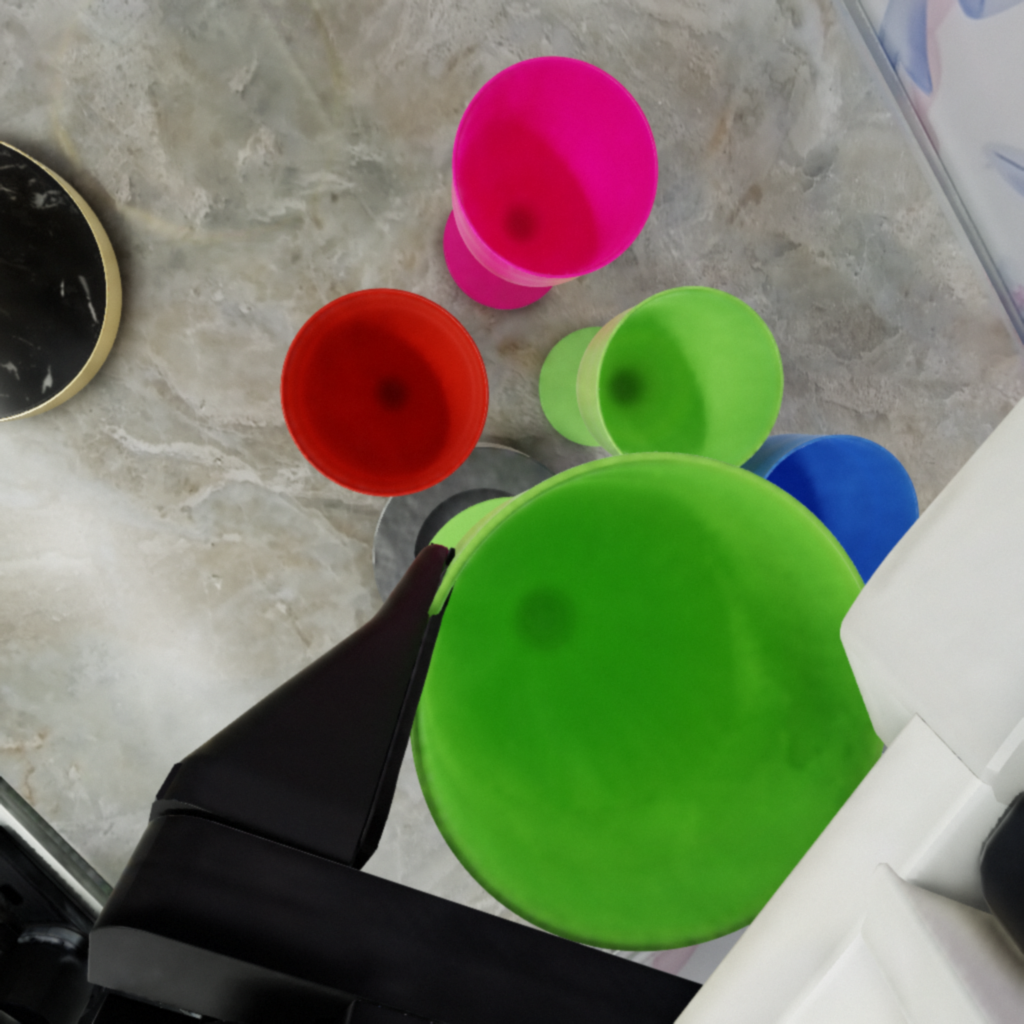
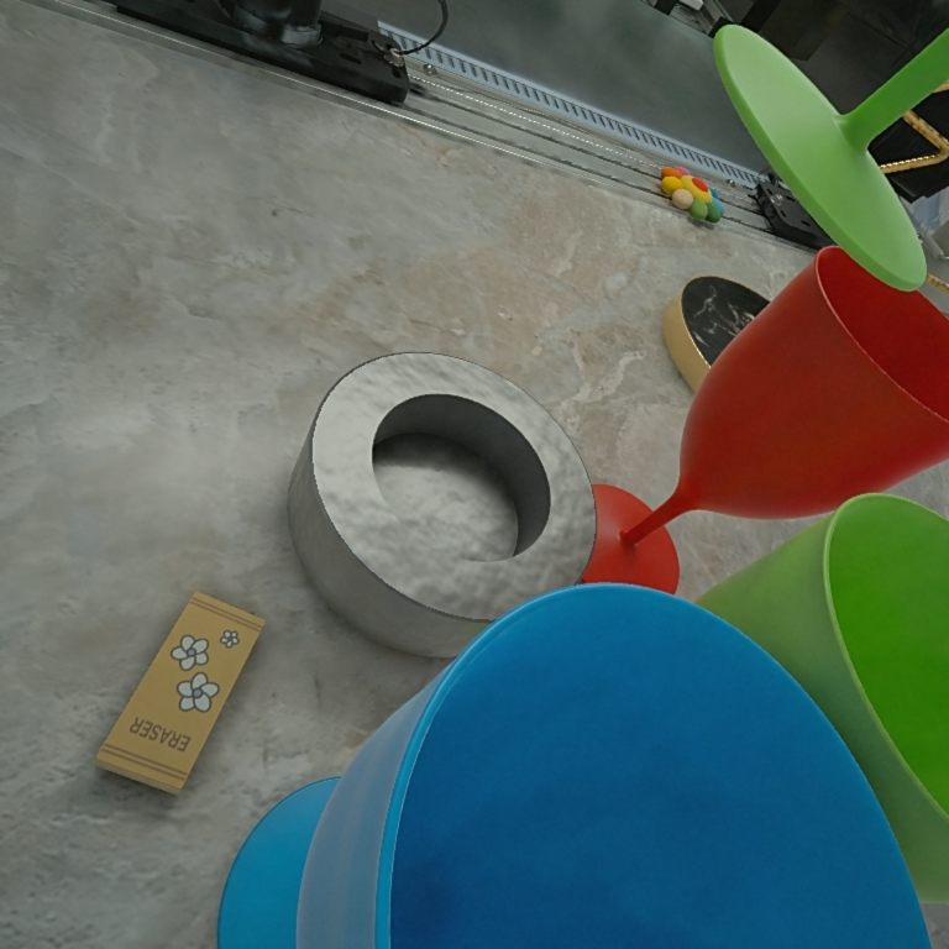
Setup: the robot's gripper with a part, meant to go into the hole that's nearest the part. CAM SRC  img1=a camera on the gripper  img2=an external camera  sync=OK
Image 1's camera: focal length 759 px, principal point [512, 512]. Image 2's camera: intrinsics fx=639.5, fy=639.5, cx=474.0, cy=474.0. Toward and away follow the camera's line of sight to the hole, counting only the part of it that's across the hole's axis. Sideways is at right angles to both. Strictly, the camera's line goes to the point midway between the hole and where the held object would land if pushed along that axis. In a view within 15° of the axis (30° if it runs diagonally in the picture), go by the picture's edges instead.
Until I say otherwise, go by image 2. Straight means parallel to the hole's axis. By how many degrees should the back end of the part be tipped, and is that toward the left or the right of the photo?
9°, toward the left.
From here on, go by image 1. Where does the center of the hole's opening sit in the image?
[483, 556]
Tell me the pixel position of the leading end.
[513, 595]
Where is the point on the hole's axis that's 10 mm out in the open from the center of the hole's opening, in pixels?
[484, 560]
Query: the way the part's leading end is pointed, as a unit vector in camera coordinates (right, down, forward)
[-0.14, 0.00, 0.99]
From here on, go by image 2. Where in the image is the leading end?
[821, 159]
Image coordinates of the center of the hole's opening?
[466, 472]
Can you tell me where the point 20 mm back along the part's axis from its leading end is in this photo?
[909, 86]
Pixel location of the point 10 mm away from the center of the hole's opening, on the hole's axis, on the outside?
[476, 459]
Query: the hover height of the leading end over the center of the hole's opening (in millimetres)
159.2 mm
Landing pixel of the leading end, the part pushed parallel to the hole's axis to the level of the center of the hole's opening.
[509, 492]
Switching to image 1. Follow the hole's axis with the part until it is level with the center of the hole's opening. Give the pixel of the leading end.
[476, 522]
